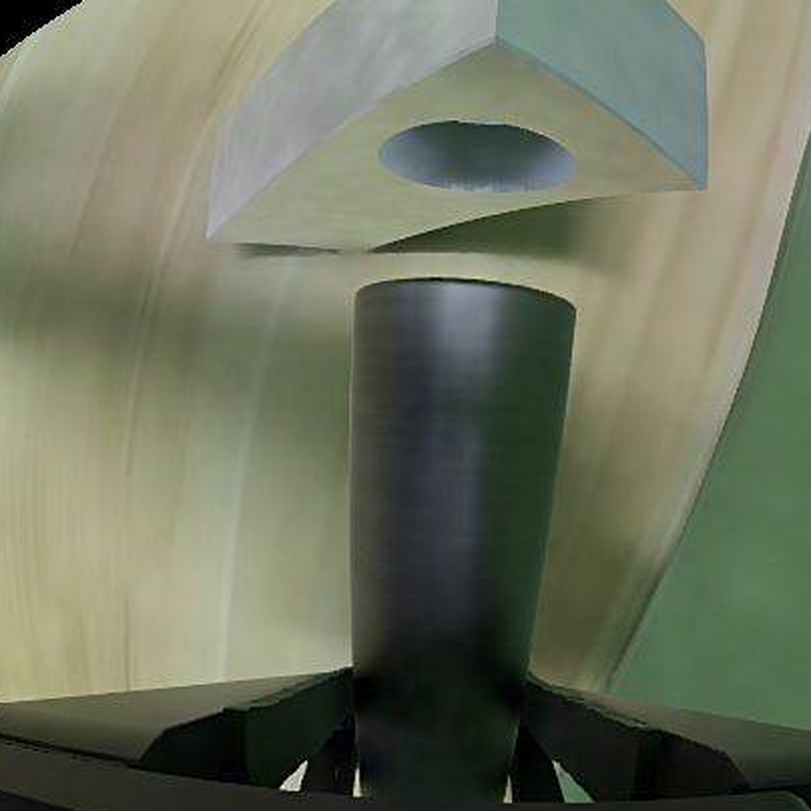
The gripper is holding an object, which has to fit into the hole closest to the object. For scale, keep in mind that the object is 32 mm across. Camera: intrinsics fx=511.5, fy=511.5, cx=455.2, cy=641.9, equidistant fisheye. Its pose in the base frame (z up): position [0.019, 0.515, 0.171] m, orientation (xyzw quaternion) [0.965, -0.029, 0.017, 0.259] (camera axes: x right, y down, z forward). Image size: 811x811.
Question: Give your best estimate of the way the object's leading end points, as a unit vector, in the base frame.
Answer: [0.12, 0.99, 0.00]

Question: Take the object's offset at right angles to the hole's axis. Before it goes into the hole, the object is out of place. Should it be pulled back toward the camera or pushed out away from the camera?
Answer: Pushed out

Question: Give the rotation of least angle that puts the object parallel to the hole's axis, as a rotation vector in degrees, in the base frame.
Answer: [0, 0, 0]
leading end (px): (466, 296)
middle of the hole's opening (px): (477, 161)
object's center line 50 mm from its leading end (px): (444, 603)
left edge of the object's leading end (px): (356, 293)
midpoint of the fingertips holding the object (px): (435, 699)
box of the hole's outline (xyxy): [377, 120, 576, 192]

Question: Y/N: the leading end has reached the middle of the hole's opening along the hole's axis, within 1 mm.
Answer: no
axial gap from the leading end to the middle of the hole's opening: 28 mm
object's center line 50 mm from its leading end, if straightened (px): (445, 603)
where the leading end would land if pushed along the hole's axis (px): (478, 134)
